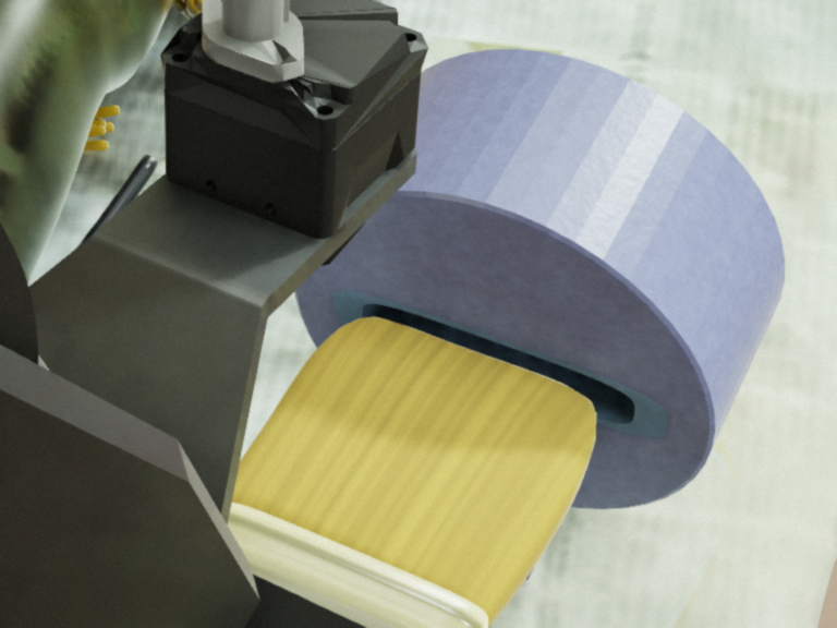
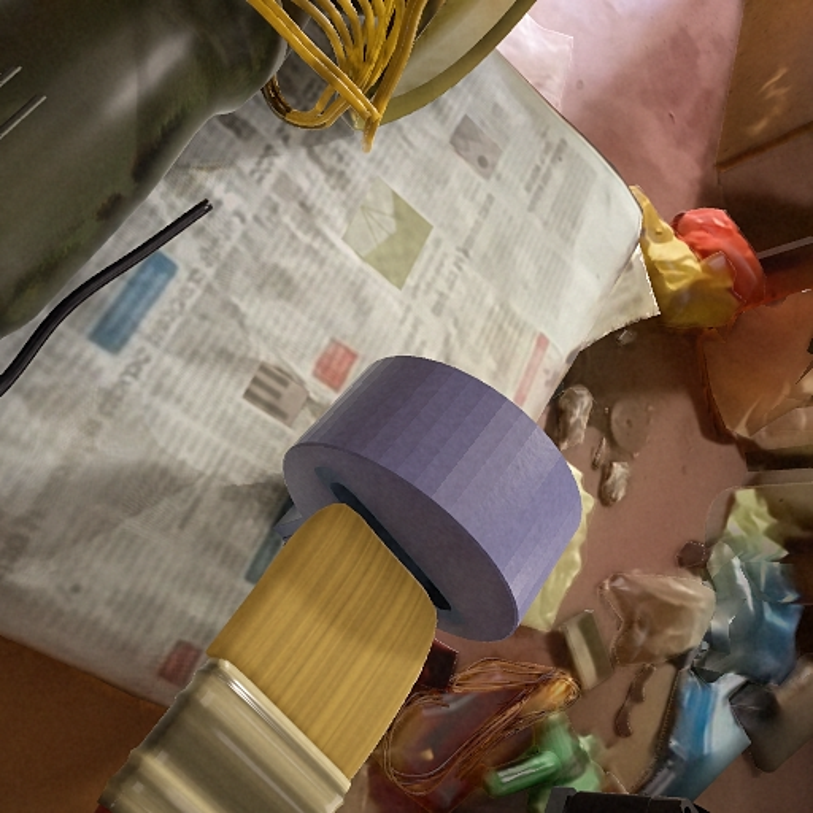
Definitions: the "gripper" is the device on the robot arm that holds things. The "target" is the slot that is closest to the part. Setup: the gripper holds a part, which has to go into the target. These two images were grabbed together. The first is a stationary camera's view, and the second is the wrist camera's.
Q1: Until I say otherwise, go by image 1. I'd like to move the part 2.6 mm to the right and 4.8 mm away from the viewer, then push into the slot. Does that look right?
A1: Not yet. Swing the part's rear end 3° to the right and 7° away from the viewer, pivoting on its leading end. Then make that move, and slide it straight in.
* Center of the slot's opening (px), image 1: [495, 362]
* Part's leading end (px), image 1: [484, 356]
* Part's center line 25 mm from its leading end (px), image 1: [429, 439]
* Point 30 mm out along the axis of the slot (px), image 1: [432, 474]
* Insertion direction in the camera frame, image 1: [0.43, -0.71, 0.56]
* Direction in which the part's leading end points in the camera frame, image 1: [0.44, -0.62, 0.65]
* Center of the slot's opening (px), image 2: [391, 548]
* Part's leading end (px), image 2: [392, 554]
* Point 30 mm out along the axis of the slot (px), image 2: [334, 621]
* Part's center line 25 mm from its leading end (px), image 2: [349, 616]
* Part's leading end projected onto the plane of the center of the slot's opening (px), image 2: [398, 546]
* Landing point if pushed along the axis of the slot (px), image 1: [490, 345]

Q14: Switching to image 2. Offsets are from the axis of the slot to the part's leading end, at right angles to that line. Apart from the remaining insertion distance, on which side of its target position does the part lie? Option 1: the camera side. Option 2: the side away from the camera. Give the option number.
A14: 1

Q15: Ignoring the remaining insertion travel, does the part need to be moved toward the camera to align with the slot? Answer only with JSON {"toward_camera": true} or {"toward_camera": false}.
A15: {"toward_camera": false}

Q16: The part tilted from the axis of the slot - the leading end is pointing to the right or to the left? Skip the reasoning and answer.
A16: Left

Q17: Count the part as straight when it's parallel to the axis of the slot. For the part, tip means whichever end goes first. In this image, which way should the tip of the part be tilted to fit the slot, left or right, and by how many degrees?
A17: Right, 2 degrees
